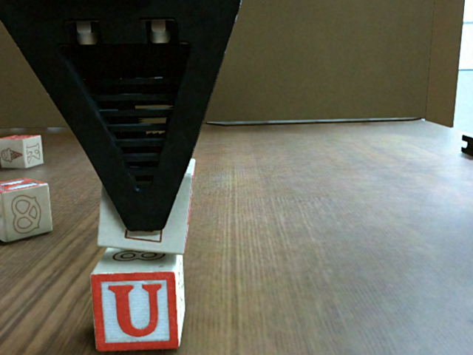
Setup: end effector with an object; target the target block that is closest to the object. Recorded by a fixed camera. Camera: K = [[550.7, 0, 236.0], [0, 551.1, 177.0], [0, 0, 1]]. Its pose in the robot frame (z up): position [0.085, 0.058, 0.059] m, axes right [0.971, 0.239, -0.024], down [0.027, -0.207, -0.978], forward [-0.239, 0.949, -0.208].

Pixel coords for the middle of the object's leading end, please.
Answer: (145, 238)
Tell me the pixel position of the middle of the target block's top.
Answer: (138, 257)
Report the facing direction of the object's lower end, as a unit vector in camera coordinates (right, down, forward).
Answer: [-0.13, 0.97, 0.21]
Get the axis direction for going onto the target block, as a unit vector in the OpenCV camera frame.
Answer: [0.02, 0.98, 0.21]
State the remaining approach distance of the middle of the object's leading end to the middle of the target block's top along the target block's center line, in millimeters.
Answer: 7.2 mm
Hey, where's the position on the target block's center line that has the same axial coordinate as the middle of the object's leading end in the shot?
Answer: (137, 238)
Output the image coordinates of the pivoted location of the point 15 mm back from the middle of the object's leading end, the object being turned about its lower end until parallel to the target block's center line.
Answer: (143, 199)
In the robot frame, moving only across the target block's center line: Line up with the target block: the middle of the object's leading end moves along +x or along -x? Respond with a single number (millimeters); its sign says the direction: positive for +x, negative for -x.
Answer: -2.8
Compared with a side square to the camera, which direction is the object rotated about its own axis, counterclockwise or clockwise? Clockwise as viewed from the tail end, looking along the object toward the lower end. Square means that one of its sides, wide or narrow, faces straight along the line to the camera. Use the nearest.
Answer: Clockwise
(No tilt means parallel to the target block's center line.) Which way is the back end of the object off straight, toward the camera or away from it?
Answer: Toward the camera, by 2°.
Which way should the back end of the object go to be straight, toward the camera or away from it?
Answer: Away from the camera, by 2°.
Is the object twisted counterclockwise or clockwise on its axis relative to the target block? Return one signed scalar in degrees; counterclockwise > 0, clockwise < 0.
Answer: 1
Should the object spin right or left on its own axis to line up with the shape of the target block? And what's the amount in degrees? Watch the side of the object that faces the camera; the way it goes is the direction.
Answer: 1° left
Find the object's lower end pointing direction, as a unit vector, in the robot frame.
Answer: [-0.15, -0.03, -0.99]
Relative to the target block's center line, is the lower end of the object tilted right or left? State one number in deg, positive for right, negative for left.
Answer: -8
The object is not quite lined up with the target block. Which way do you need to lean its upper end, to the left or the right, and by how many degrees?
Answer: To the left, 8°
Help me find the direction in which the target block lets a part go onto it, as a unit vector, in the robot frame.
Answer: [0.00, 0.00, -1.00]
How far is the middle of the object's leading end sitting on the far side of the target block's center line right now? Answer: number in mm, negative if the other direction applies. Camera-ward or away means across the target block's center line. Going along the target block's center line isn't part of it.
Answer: -0.7
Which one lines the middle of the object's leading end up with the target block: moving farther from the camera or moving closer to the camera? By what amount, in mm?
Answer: 0.7 mm farther
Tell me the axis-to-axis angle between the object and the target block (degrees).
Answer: 9
